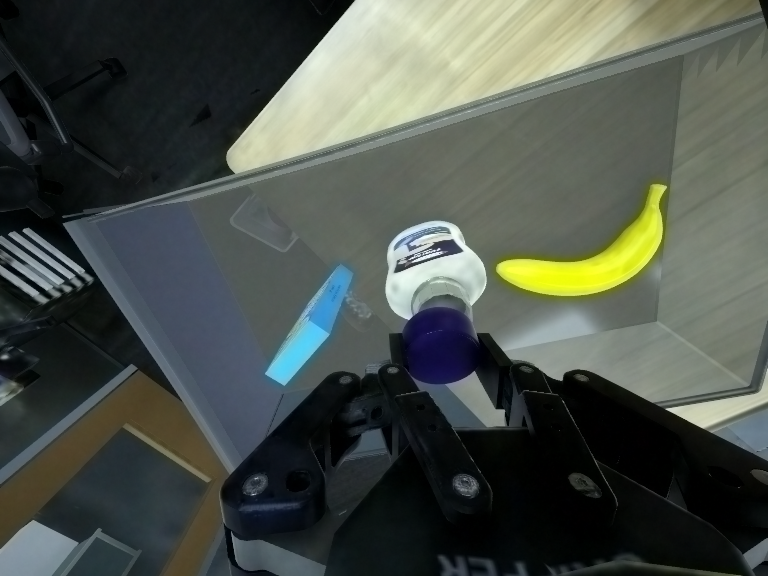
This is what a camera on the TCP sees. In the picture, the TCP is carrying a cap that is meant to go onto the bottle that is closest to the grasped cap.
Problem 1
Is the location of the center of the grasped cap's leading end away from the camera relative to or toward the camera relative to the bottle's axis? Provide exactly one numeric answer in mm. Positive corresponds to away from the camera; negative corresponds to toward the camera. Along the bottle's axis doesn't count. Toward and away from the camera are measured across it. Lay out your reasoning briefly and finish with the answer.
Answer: Leading end at (436, 335), bottle at (443, 318)
Gap along the axis ≈ 21.8 mm
Pushed straight on, it lands at (432, 315)
Its miss has a component of 5.1 px toward the camera
Scale that way ≈ 1.4 px/mm
Offset = 5.1 / 1.4 = 3.6 mm
So: -3.6
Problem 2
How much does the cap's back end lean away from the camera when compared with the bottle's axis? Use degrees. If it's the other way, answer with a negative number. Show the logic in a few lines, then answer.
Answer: Leading end at (436, 335)
10 mm back along its center line: (439, 349)
If it were straight, that would be at (439, 346)
The difference has a component of 3.1 px away from the camera
At about 1.58 px/mm, that's 3.1 / 1.58 = 2.0 mm
Its back end leans asin(2.0 / 10) = 12° that way, so its leading end points toward the camera
So: 12
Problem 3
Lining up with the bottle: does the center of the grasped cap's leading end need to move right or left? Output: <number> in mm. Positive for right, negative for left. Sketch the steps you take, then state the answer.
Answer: Leading end at (436, 335), bottle at (443, 318)
Gap along the axis ≈ 21.8 mm
Pushed straight on, it lands at (432, 315)
Its miss has a component of 10.0 px left
Scale that way ≈ 1.64 px/mm
Offset = 10.0 / 1.64 = 6.1 mm
So: 6.1
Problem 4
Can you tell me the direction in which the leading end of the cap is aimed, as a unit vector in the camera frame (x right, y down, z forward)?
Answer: [-0.01, -0.58, 0.81]
